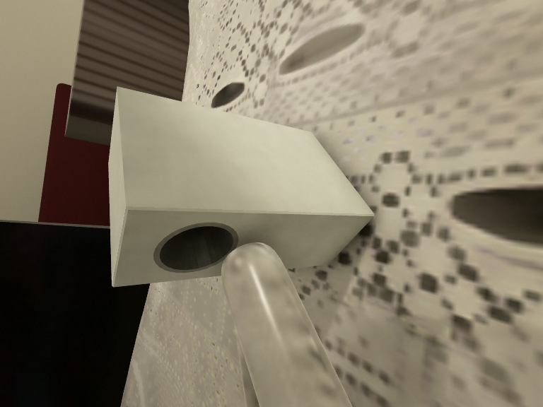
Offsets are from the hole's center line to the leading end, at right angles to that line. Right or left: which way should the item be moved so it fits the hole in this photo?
left
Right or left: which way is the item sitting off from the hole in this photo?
right
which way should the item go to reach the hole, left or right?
left
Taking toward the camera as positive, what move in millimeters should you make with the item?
4 mm
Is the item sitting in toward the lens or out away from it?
out
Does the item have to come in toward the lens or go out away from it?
in
